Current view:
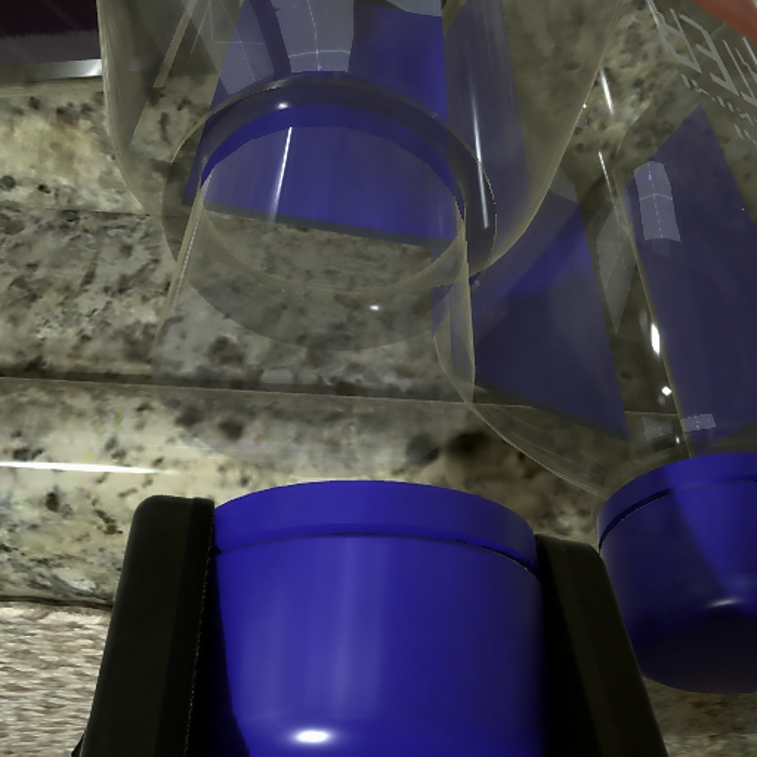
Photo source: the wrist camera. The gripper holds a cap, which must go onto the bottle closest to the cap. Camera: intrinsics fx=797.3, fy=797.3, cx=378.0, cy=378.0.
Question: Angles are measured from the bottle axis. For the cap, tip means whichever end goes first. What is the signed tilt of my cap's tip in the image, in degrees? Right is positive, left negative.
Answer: -1.9°

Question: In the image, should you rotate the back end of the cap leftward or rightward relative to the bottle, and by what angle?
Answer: Leftward, 1.9°

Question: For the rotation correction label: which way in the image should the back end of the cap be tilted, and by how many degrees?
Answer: Left, 1.9°

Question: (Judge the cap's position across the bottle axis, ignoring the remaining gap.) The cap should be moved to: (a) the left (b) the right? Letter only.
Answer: a

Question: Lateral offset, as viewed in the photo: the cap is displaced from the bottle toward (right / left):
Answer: Right

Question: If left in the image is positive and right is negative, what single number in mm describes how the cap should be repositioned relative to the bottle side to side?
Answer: +5.4 mm

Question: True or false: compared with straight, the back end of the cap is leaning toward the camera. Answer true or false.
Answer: false

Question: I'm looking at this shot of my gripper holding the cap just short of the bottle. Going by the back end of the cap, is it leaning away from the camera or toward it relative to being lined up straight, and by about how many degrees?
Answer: Away from the camera, 10.0°

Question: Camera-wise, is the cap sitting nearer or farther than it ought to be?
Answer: farther
